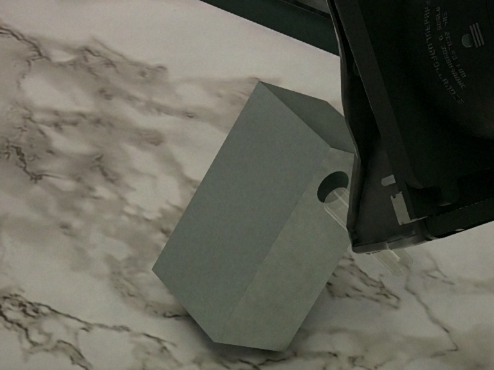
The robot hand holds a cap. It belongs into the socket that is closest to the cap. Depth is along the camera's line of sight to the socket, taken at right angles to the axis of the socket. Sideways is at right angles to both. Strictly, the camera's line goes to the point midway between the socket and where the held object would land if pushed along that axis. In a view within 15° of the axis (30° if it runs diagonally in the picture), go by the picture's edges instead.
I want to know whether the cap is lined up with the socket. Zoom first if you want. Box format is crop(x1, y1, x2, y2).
crop(270, 140, 370, 240)
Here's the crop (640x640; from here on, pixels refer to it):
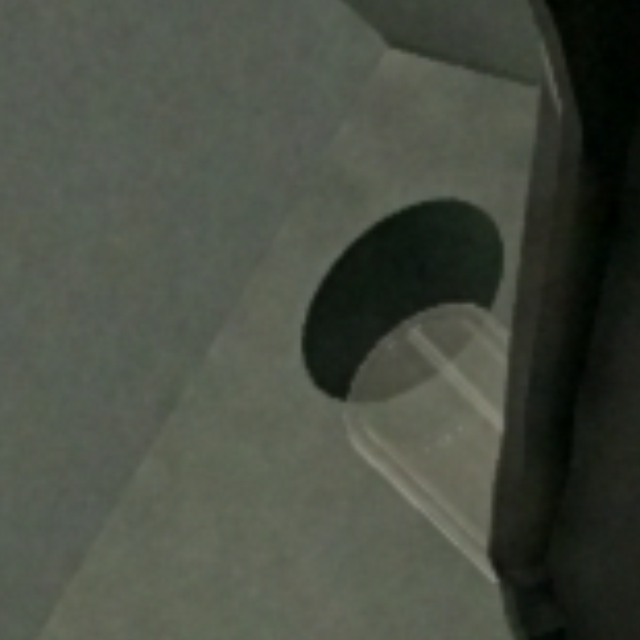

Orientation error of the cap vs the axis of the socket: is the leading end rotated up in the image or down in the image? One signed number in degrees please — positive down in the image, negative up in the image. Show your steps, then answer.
Leading end at (422, 379)
10 mm back along its center line: (524, 481)
If it were straight, that would be at (525, 477)
The difference has a component of 3.9 px down in the image
At about 18.26 px/mm, that's 3.9 / 18.26 = 0.2 mm
Its back end leans asin(0.2 / 10) = 1° that way, so its leading end points up in the image
Answer: -1

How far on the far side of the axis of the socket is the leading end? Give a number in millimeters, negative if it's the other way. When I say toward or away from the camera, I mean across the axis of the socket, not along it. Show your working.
Leading end at (422, 379), socket at (403, 301)
Gap along the axis ≈ 9.1 mm
Pushed straight in, it lands at (331, 293)
Its miss has a component of 57.4 px toward the camera
Scale that way ≈ 11.35 px/mm
Offset = 57.4 / 11.35 = 5.1 mm
Answer: -5.1

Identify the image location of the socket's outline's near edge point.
(346, 247)

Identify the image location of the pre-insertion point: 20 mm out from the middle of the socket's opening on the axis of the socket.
(607, 494)

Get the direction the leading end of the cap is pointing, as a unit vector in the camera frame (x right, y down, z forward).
[-0.52, -0.55, 0.65]

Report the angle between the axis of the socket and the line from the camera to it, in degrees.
51°

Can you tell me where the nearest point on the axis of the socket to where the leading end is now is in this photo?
(494, 387)
